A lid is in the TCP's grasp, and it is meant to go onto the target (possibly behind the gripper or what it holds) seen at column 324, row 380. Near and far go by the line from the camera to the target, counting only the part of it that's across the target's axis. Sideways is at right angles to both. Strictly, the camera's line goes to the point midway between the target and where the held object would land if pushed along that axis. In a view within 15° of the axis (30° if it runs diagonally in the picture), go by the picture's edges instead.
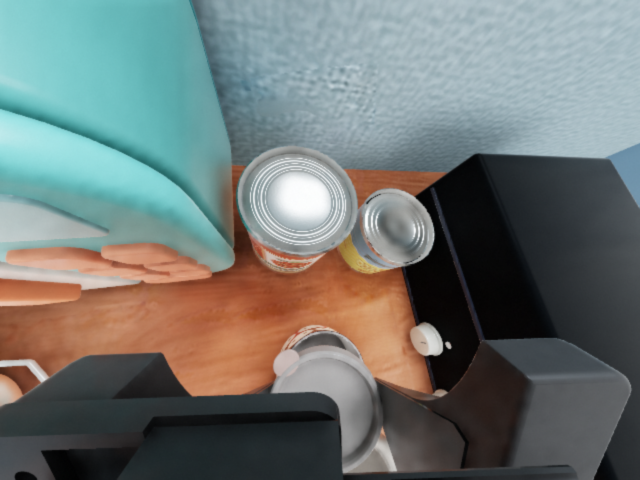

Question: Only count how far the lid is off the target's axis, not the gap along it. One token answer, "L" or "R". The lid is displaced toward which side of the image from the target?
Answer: L
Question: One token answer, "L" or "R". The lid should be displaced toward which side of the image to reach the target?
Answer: R
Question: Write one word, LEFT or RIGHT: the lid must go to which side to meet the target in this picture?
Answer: RIGHT
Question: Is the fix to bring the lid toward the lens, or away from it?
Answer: Toward the lens, 4.6 mm.
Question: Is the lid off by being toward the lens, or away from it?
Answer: Away from the lens, 4.6 mm.
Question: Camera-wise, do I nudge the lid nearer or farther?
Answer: nearer
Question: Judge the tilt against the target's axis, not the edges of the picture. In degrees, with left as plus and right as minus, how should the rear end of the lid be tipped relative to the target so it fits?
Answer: -17.8°
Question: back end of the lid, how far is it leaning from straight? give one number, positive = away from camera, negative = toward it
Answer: +2.0°
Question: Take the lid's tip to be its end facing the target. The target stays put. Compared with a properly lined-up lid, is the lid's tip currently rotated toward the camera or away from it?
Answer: The tip is rotated 2.0° toward the camera.
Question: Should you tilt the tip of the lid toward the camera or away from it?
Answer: away
